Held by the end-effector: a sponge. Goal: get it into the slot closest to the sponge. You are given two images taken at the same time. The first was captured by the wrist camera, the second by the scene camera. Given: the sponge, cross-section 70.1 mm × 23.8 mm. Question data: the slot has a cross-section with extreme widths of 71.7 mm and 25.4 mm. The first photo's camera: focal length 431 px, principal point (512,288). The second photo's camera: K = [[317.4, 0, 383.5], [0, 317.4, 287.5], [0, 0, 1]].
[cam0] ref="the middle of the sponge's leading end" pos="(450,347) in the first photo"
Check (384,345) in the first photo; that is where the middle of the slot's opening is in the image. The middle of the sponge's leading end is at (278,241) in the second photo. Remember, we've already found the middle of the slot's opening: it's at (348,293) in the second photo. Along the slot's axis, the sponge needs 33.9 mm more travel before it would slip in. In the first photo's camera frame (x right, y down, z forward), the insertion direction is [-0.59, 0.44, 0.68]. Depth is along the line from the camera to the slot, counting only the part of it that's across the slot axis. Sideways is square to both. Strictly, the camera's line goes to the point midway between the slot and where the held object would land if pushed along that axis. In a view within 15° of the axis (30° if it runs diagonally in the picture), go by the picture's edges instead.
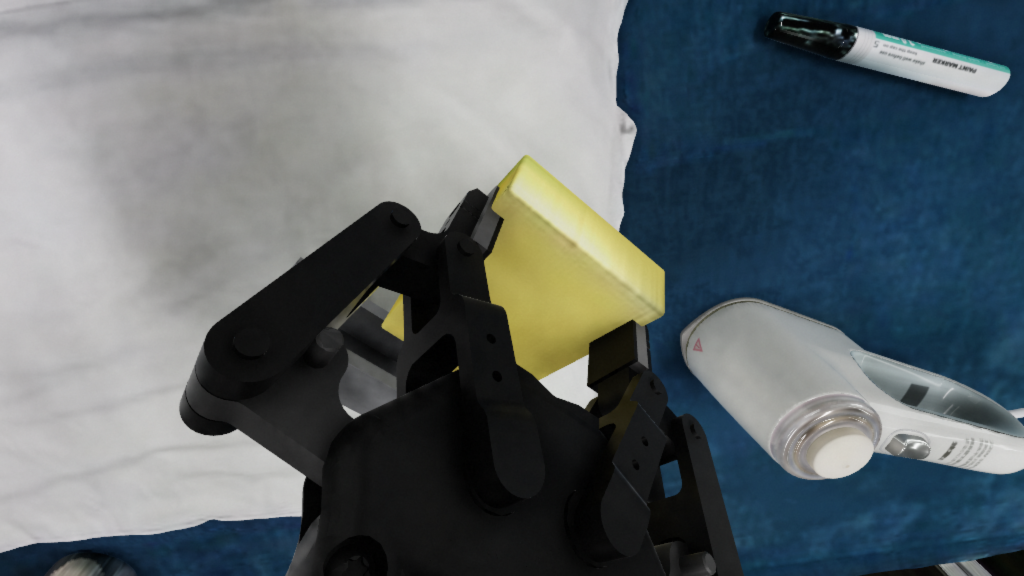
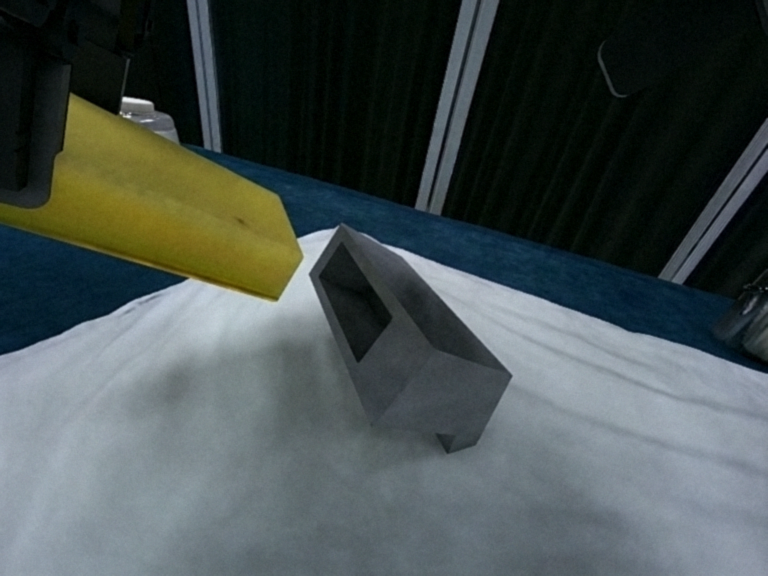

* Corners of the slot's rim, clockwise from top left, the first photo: (337,291), (447,359), (431,397), (311,328)
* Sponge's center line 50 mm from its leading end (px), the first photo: (507,303)
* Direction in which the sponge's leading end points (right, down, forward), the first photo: [-0.58, 0.47, 0.66]
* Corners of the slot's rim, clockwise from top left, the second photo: (341,240), (393,318), (357,364), (318,276)
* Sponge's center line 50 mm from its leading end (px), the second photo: (156,191)
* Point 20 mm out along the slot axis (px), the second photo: (313,279)
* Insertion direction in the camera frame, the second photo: [0.73, 0.33, 0.60]
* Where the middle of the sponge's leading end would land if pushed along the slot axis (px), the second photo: (336,268)
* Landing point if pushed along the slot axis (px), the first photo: (420,368)
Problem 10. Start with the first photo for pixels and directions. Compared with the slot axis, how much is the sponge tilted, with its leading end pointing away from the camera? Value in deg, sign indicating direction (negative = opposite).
-1
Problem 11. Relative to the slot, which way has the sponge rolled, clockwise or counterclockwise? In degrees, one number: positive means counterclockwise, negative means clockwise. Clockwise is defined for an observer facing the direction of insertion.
-1
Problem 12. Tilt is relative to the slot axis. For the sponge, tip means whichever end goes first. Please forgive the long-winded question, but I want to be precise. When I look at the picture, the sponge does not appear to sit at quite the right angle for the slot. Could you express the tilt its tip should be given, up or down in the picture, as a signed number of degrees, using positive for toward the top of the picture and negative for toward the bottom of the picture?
+2°
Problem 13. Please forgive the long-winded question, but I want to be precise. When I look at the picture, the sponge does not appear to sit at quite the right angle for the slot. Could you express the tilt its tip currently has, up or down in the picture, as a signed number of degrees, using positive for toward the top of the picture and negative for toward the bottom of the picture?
-2°
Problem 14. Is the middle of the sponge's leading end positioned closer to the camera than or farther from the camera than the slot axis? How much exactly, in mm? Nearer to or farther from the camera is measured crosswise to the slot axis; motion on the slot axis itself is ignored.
Farther, 8 mm
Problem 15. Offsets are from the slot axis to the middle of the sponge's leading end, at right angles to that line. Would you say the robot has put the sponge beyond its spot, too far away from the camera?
Yes
